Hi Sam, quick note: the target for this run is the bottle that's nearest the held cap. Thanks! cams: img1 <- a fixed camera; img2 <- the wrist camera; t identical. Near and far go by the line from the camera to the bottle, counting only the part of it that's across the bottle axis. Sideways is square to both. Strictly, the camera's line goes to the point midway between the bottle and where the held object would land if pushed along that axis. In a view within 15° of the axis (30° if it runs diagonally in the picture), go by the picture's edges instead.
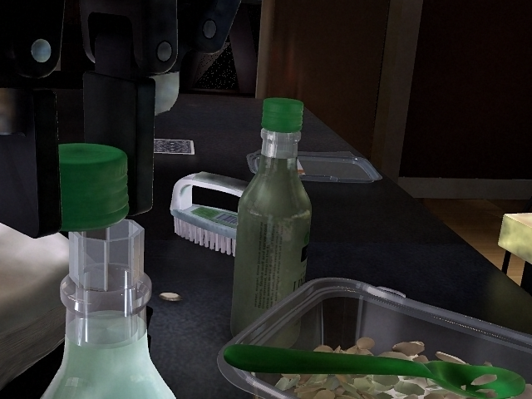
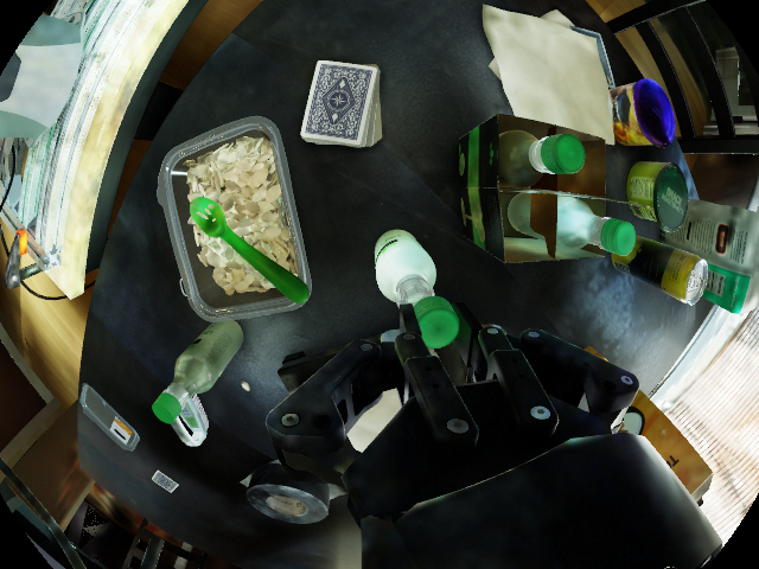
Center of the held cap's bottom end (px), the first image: (80, 217)
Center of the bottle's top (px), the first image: (106, 228)
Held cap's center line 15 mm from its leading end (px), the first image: (79, 163)
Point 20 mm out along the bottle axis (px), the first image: (106, 158)
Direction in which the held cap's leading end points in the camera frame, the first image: [-0.06, 0.95, 0.30]
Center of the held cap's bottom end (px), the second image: (431, 315)
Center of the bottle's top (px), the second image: (419, 308)
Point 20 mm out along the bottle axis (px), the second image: (425, 323)
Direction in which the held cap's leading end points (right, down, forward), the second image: [-0.04, -0.33, 0.94]
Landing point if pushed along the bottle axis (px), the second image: (430, 312)
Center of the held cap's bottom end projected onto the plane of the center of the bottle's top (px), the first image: (80, 231)

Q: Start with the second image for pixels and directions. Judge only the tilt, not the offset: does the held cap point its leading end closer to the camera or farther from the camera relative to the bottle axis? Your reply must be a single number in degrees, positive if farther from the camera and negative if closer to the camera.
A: -1

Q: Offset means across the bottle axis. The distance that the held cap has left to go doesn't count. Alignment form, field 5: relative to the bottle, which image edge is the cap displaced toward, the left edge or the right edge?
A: Right edge

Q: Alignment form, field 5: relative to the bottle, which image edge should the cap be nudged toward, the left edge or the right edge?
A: Left edge

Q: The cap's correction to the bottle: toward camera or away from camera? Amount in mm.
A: Toward camera, 5.1 mm.

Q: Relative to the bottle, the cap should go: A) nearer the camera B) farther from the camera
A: A
